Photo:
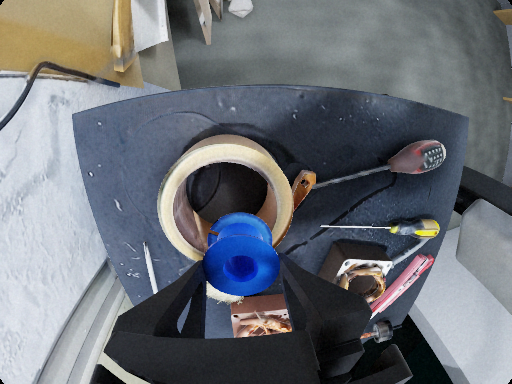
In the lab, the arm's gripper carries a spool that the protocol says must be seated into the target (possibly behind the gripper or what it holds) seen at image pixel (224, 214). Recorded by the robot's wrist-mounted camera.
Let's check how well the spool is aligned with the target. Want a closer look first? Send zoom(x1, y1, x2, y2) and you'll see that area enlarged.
zoom(90, 120, 350, 380)
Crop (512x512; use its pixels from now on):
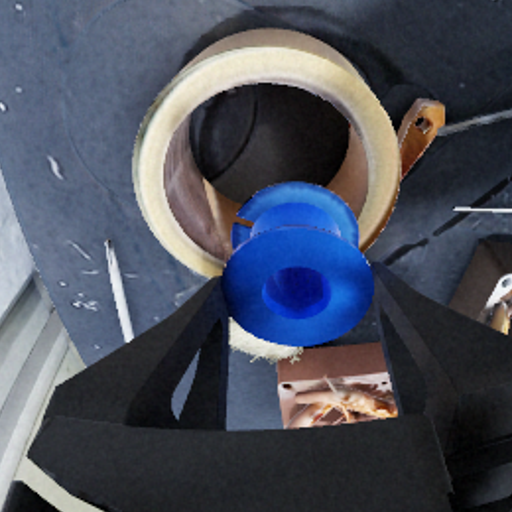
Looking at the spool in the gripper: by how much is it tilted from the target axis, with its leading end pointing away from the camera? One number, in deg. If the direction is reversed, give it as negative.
3
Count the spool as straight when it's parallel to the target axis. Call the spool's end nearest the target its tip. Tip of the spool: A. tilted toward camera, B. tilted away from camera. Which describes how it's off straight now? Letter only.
B
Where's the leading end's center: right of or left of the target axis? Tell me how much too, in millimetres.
right, 11.9 mm
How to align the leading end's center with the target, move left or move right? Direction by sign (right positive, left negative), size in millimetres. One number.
-11.9
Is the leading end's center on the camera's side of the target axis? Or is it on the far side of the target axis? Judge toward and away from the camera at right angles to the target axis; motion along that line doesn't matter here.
far side
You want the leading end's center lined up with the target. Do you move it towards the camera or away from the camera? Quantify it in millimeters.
towards, 21.6 mm
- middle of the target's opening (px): x=264, y=186
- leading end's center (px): x=295, y=239
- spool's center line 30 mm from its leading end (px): x=296, y=286
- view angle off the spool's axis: 32°
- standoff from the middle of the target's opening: 3.6 mm
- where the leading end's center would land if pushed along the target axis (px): x=295, y=234
